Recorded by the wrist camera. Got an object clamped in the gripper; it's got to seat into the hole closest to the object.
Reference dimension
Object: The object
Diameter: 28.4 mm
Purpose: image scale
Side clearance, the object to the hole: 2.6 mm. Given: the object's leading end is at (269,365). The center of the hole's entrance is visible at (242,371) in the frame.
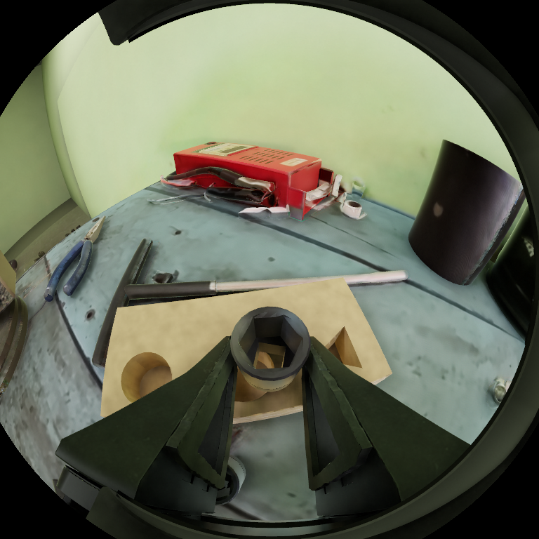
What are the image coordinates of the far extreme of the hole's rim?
(240,343)
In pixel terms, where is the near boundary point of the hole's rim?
(245,402)
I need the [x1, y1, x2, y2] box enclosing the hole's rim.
[210, 343, 274, 402]
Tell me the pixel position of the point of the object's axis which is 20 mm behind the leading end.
(269,354)
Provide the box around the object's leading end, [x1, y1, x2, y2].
[241, 339, 297, 392]
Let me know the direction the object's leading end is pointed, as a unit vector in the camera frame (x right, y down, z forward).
[-0.01, 0.63, 0.78]
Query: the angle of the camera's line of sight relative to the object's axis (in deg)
13
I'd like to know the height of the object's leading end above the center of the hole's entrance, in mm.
4
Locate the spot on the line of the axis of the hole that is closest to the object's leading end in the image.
(241,368)
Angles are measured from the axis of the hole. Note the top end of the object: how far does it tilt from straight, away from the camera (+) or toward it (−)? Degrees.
-6°
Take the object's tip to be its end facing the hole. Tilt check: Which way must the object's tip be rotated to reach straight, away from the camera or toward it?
The tip must be rotated 6° toward the camera.
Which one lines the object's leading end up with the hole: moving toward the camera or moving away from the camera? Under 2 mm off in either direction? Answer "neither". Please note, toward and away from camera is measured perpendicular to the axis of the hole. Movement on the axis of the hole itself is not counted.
neither
